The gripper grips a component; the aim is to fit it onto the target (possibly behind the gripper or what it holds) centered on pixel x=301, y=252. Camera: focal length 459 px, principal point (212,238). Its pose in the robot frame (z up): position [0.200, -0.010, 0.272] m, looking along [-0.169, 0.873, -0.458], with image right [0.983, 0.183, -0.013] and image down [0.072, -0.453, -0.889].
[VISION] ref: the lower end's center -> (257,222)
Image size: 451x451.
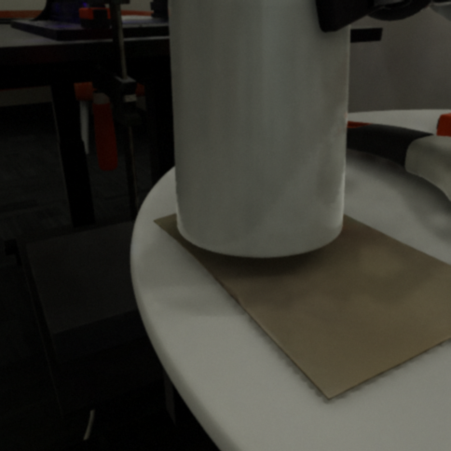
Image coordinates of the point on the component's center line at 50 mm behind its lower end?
(258,133)
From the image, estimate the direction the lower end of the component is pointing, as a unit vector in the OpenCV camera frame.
[0.03, 0.91, 0.41]
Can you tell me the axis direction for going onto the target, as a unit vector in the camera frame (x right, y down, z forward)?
[0.01, 0.89, 0.46]
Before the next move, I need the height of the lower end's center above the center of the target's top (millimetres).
7.3 mm
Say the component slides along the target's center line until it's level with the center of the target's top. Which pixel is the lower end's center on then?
(257,234)
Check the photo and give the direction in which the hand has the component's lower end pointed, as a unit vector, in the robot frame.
[0.03, -0.05, -1.00]
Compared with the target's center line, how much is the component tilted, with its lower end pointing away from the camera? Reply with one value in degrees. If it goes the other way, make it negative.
-2.7
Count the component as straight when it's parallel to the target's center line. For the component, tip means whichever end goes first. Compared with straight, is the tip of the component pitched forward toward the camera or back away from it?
The tip is pitched forward toward the camera.
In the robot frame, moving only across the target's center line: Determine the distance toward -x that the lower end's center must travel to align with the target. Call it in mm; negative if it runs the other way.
-25.2
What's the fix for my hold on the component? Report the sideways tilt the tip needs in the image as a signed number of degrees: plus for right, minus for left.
-1.6°
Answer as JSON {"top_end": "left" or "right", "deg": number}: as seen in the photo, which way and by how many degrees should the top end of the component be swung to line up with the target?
{"top_end": "right", "deg": 1.6}
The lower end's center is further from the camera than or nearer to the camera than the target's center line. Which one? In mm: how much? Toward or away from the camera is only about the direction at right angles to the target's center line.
further, 18.7 mm
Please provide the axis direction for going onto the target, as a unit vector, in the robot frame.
[0.00, 0.00, -1.00]
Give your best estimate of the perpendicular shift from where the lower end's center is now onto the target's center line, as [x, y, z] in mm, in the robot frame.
[25.2, -18.0, 0.0]
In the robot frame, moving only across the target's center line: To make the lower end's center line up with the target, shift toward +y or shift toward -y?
-y
